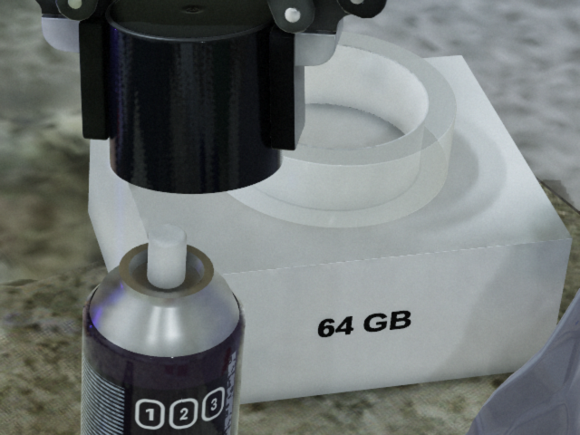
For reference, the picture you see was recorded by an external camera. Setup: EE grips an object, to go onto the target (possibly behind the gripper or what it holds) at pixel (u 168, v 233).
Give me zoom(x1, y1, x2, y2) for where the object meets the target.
zoom(30, 0, 340, 310)
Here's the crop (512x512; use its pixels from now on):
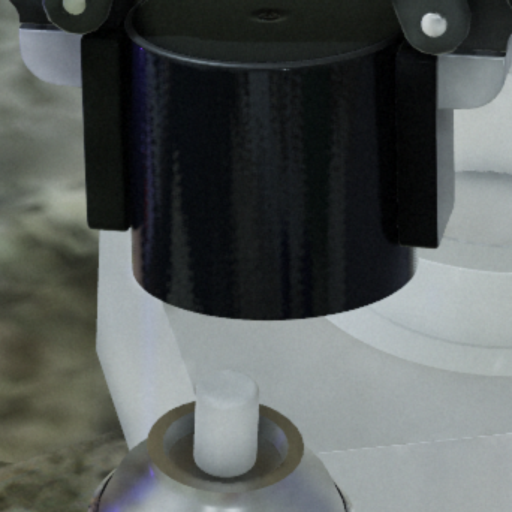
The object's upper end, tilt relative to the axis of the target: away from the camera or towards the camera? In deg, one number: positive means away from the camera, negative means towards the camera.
12
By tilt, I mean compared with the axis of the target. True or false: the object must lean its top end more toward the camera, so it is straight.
True
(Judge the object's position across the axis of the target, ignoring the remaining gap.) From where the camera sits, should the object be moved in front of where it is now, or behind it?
behind
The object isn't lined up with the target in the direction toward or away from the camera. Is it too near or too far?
Too near
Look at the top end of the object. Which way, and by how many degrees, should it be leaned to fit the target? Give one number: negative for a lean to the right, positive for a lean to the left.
-5°
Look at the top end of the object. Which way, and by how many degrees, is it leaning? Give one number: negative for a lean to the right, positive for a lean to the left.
+5°
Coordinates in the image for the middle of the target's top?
(228, 385)
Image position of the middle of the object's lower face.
(275, 264)
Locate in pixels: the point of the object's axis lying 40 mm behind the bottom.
(269, 55)
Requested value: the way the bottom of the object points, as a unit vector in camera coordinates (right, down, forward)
[0.01, 0.91, 0.41]
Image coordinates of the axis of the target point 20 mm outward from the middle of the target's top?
(233, 298)
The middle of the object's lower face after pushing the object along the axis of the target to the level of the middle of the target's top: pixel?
(266, 409)
